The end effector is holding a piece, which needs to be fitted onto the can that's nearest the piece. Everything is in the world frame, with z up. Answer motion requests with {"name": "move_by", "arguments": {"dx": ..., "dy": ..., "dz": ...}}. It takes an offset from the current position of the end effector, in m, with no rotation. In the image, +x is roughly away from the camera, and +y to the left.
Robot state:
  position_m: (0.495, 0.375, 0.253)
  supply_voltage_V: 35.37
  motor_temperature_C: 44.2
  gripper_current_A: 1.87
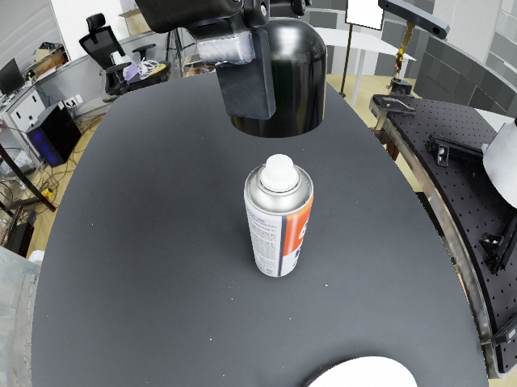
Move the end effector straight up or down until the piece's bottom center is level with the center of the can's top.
{"name": "move_by", "arguments": {"dx": 0.000, "dy": 0.000, "dz": -0.035}}
